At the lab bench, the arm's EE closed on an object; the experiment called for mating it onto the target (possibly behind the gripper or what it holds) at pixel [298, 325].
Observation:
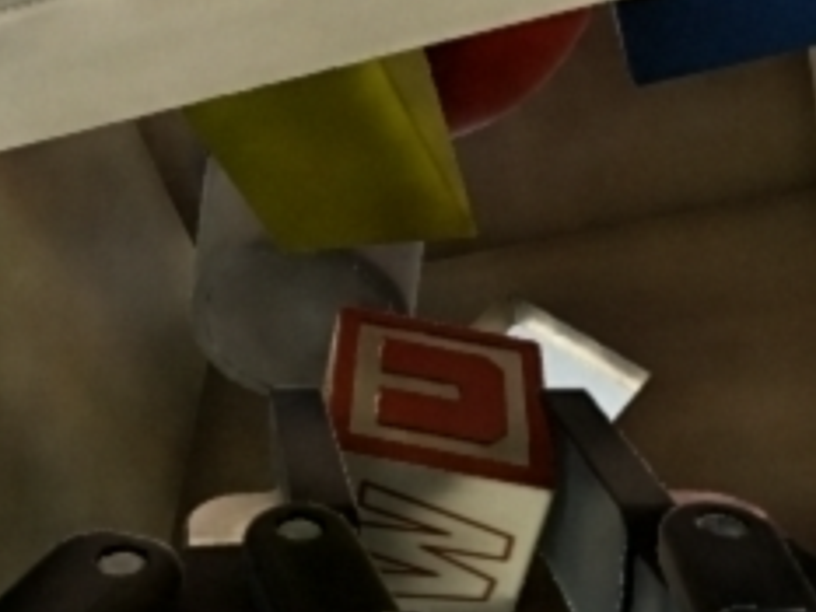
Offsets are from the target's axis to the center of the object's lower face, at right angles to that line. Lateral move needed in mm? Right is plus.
-20 mm
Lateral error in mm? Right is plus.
20 mm
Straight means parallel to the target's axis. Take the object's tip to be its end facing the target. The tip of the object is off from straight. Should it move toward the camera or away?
toward
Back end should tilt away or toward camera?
away
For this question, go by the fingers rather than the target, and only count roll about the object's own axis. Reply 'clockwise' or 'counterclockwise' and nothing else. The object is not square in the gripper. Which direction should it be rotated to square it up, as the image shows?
counterclockwise
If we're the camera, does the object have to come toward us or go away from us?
away from us
